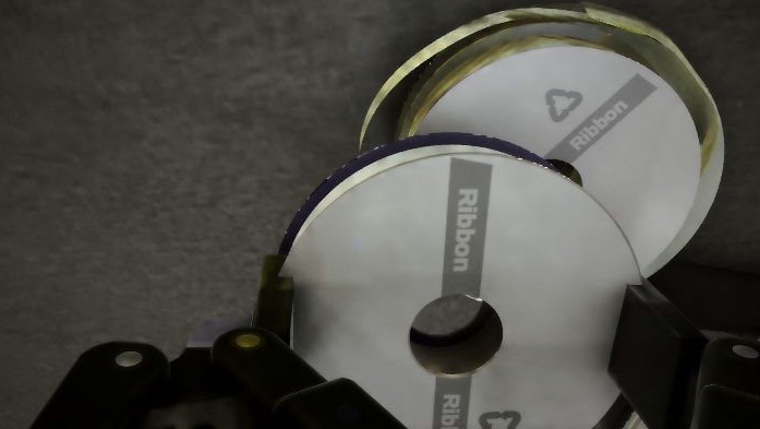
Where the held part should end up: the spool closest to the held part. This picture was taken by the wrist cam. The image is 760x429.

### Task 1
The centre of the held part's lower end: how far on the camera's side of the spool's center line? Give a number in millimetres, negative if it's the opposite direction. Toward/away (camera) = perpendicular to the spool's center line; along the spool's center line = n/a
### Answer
-0.3
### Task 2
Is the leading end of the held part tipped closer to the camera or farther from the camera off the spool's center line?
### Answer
farther
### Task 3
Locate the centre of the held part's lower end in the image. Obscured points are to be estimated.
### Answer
(440, 296)
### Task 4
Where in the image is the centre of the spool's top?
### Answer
(546, 191)
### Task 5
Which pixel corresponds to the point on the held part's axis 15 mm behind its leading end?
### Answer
(451, 327)
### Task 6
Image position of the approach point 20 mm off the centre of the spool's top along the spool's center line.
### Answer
(564, 229)
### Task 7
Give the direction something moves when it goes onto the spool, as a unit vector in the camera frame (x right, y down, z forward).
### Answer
[0.04, -0.49, 0.87]
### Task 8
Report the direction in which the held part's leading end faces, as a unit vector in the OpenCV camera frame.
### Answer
[-0.04, -0.32, 0.95]
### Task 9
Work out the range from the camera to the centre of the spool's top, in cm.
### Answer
20.0 cm
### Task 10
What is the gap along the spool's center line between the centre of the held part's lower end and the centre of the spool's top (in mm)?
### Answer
33.7 mm
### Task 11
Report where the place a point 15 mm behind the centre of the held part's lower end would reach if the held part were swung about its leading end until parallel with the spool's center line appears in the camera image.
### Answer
(446, 337)
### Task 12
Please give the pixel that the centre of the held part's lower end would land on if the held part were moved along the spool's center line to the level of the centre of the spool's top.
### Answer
(430, 224)
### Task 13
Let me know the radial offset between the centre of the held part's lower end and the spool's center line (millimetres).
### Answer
33.7 mm
